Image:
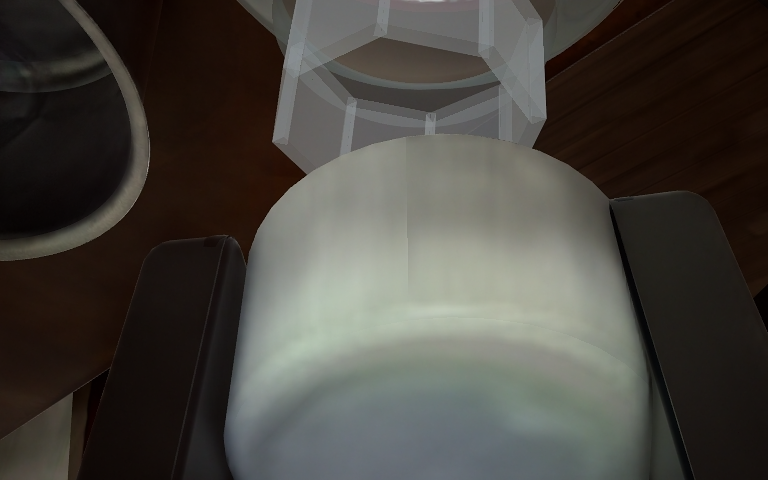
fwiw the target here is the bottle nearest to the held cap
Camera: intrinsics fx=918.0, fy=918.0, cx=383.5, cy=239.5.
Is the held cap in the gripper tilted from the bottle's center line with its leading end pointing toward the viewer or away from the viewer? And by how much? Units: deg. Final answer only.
Away, 11°
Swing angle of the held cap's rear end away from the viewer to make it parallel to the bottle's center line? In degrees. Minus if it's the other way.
+11
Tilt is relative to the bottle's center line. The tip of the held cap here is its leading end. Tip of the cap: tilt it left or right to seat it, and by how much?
Right by 3°
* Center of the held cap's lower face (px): (439,288)
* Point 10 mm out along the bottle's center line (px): (396,220)
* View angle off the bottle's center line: 47°
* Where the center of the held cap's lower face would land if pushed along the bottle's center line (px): (446,132)
